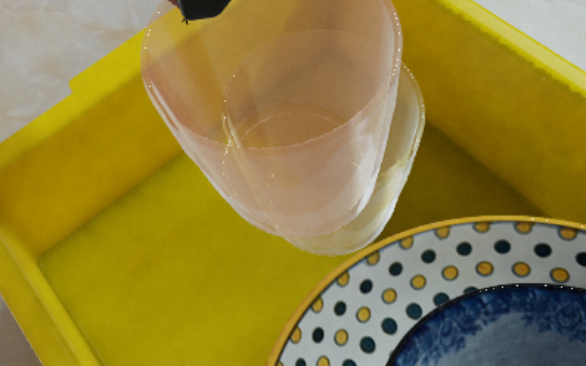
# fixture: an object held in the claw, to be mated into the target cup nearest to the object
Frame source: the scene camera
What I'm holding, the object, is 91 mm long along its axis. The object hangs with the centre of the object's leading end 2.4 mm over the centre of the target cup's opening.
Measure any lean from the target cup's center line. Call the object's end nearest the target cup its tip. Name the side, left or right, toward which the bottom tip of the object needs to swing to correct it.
left

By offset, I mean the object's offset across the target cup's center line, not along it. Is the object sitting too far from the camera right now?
No

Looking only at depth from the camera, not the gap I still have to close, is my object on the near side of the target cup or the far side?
It's on the near side.
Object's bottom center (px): x=295, y=167
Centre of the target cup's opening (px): x=318, y=104
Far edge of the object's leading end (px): x=290, y=103
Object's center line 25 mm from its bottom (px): x=288, y=137
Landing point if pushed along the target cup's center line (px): x=296, y=170
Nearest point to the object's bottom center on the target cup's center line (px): x=318, y=101
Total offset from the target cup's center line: 33.6 mm
